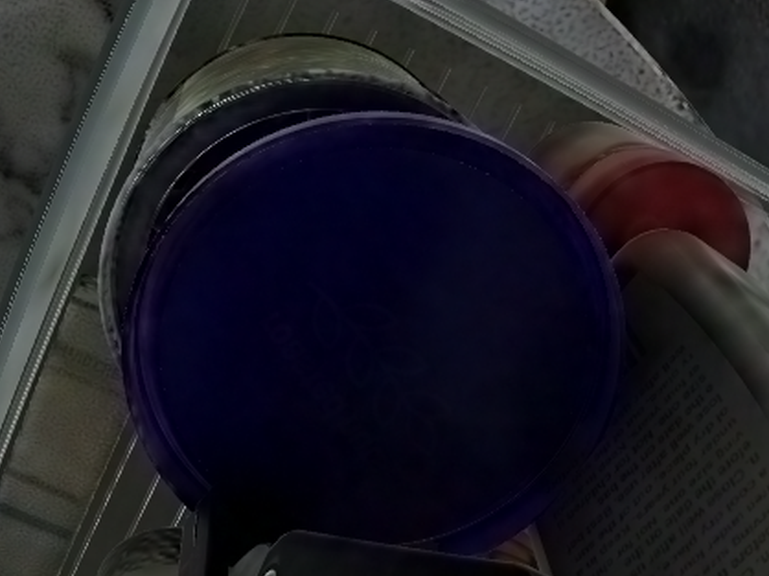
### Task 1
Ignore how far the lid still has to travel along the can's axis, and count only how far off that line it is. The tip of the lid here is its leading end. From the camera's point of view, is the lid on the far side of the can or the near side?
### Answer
The far side
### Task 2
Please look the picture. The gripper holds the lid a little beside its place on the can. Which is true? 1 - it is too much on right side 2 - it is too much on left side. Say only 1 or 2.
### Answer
1
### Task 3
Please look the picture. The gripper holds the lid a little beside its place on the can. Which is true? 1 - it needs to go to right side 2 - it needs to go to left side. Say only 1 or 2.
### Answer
2
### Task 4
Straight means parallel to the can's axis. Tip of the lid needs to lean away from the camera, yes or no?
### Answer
No
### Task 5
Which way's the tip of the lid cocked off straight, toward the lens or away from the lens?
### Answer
Away
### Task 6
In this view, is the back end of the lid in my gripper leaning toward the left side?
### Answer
Yes
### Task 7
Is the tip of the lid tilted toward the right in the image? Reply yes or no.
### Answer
yes
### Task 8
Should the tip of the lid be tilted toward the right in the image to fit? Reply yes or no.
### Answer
no
